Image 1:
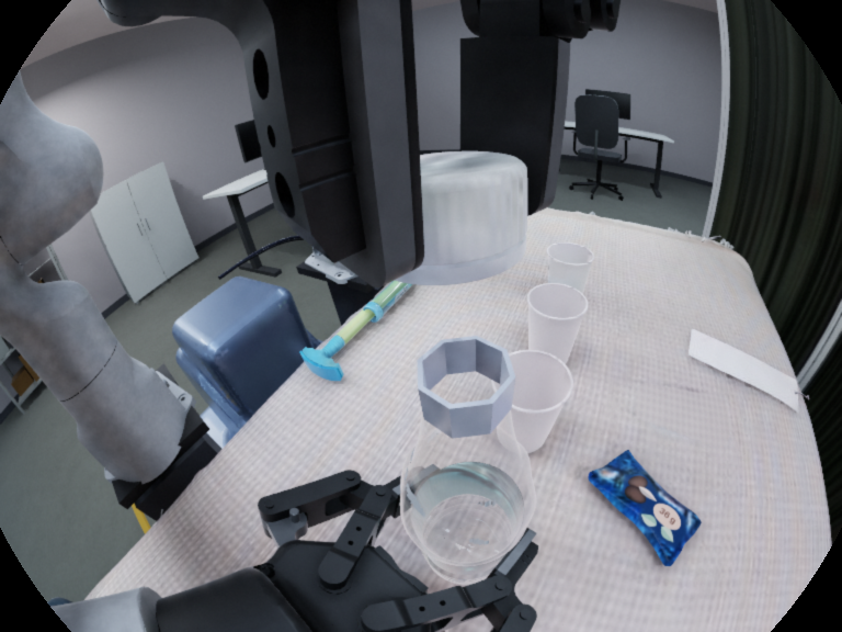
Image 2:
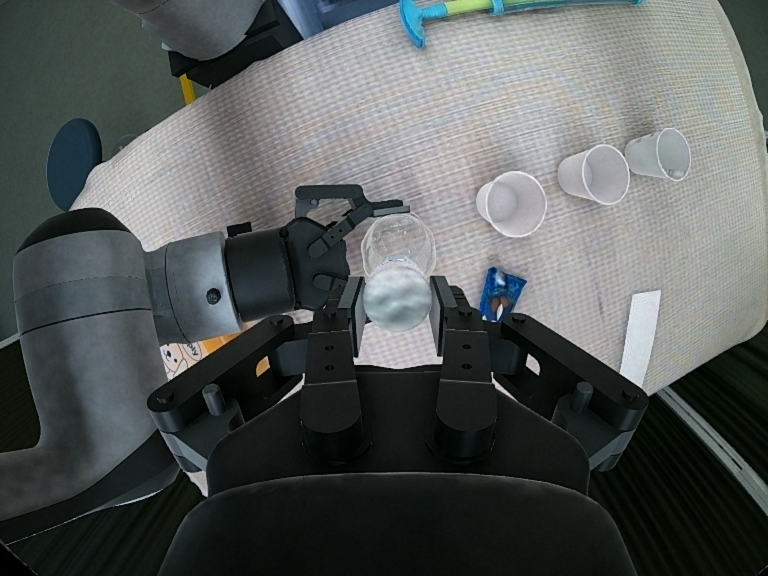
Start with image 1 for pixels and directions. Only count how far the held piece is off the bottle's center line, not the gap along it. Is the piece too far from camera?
Yes
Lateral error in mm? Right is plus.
-2 mm
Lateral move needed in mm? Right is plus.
2 mm
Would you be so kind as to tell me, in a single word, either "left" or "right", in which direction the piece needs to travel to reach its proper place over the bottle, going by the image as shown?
right
